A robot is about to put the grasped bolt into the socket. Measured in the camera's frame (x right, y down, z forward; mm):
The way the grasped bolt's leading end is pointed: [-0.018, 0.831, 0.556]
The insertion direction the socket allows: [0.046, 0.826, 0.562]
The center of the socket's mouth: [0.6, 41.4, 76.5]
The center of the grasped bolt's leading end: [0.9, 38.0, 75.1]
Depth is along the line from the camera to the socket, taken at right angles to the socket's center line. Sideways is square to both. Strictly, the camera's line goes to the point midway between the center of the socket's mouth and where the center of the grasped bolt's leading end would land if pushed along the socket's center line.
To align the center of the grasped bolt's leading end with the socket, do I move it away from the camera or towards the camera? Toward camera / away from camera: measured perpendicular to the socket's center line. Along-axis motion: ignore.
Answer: Towards
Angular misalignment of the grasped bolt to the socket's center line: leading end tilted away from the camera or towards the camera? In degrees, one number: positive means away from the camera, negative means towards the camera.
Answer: 0
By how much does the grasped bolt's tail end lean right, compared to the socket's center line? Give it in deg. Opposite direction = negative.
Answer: 4
